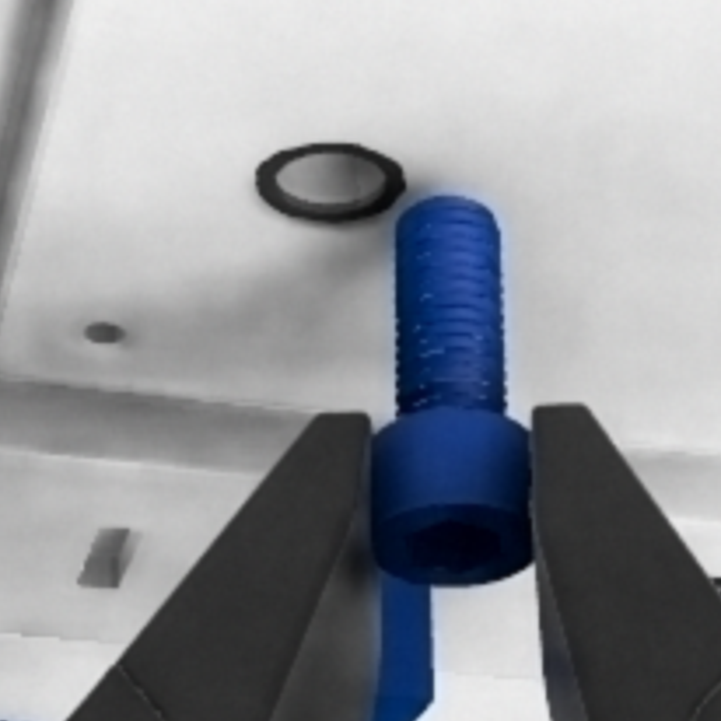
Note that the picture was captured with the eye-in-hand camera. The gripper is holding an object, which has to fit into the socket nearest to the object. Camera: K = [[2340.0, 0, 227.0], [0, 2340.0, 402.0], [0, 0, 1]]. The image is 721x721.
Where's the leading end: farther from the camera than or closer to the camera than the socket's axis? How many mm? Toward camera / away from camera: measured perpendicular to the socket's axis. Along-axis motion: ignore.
closer, 1 mm
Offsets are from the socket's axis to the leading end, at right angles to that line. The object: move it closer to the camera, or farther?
Farther
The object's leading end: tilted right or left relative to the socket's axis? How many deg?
right, 1 deg
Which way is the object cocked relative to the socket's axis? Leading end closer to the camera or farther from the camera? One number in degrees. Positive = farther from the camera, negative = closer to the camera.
6
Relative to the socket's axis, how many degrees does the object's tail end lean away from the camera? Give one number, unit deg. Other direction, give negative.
-6
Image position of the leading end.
(447, 227)
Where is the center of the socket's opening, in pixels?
(330, 183)
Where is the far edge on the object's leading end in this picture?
(446, 258)
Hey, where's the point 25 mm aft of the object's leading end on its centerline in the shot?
(453, 507)
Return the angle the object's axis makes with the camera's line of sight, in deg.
53 deg
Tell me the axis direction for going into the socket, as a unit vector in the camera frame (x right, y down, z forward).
[0.01, -0.89, 0.45]
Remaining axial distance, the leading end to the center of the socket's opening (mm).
5 mm
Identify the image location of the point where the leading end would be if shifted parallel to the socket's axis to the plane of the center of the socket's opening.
(445, 174)
